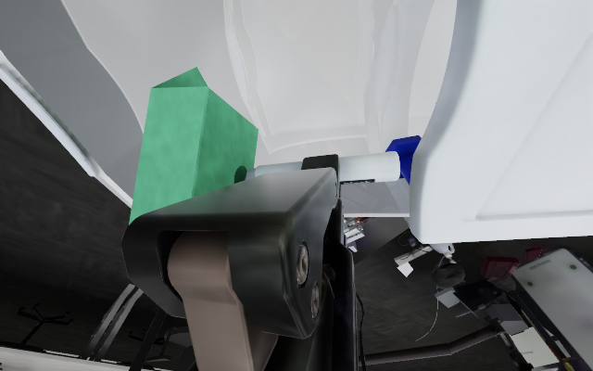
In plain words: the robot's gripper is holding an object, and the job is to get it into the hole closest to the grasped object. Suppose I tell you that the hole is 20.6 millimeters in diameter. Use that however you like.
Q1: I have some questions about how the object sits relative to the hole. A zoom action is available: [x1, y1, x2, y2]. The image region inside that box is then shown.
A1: [190, 120, 290, 220]
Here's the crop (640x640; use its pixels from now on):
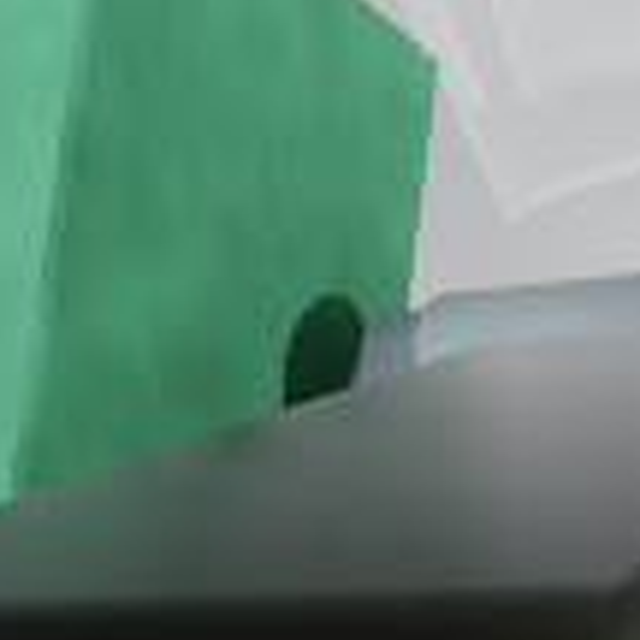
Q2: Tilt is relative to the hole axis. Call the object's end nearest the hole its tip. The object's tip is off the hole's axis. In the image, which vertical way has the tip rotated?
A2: Down
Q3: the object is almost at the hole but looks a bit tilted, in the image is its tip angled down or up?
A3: its tip is angled down.
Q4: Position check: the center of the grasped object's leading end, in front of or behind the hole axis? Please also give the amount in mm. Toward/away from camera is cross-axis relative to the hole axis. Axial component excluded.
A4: 2 mm in front
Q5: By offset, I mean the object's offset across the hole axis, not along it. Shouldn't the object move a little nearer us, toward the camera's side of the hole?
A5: No
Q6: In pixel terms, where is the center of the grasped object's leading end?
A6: (353, 380)
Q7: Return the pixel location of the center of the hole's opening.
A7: (330, 381)
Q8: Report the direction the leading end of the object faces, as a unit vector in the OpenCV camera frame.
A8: [-0.95, 0.07, 0.29]
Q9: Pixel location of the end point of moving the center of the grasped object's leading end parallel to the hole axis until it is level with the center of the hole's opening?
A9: (320, 377)
